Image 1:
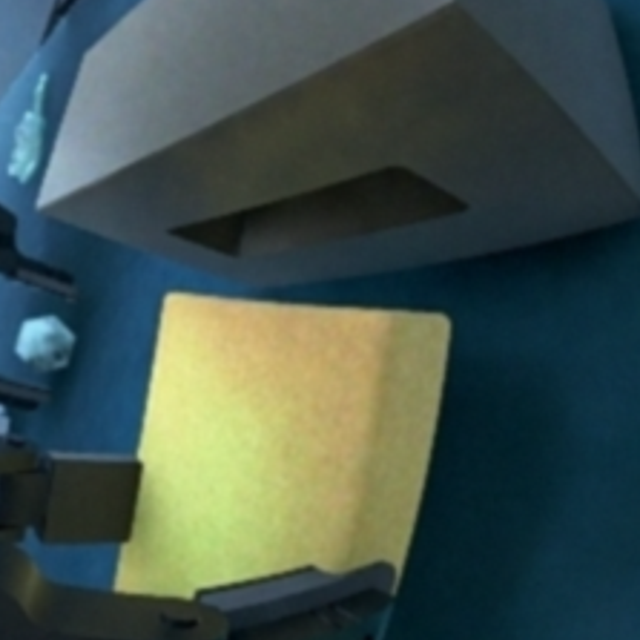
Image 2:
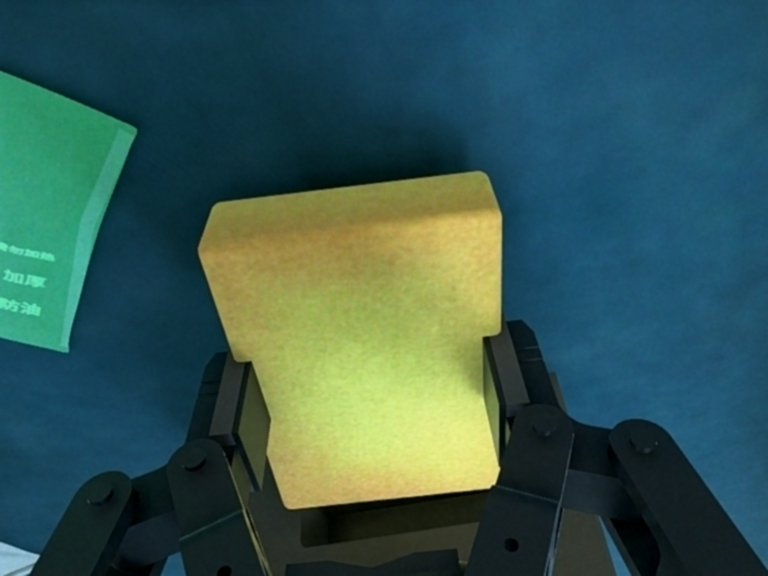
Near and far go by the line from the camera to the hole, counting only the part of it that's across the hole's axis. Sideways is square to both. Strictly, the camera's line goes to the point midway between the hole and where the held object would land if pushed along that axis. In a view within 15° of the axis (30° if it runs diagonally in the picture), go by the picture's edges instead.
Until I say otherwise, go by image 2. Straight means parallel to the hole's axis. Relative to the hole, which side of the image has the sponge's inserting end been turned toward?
Left
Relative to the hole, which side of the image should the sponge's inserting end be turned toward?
Right
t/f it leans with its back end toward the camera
false
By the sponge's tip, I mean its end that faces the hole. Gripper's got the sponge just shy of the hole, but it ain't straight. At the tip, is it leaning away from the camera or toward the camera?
Toward
